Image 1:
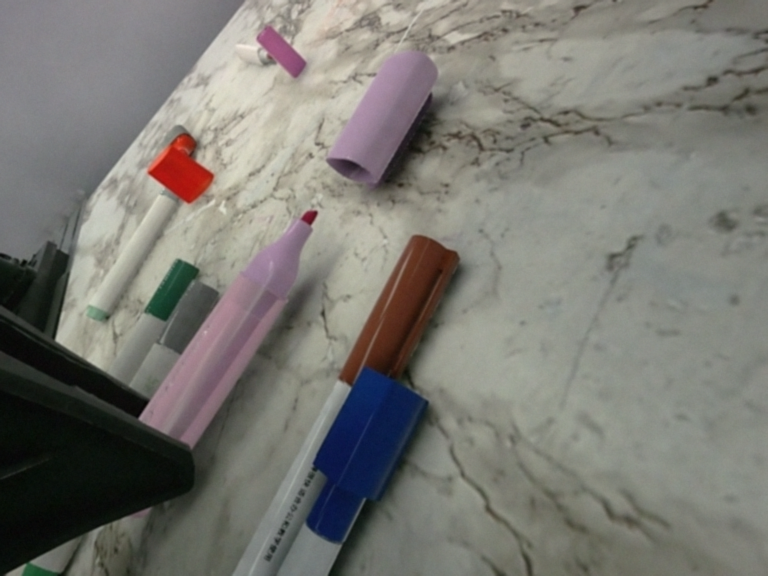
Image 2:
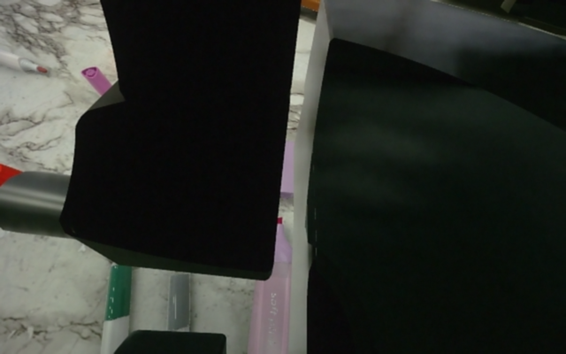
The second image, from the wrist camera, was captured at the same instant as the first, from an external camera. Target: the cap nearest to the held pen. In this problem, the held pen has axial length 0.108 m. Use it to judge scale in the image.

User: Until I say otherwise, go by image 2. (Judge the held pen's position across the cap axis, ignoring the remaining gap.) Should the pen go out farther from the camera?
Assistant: Yes
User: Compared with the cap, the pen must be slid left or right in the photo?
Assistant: Right
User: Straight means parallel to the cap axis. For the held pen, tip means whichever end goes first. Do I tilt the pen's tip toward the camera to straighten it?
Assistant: Yes.
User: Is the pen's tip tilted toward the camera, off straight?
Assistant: No.
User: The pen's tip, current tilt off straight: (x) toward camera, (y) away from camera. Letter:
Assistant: y
